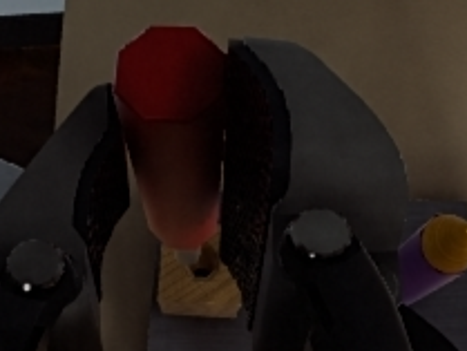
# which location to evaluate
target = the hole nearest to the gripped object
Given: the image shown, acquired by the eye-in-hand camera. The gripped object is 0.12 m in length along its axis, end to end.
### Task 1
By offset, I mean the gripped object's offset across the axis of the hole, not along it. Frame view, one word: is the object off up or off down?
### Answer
down
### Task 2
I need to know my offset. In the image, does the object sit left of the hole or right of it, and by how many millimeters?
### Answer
Left of it, 5.0 mm
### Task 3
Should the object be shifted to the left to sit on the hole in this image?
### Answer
No
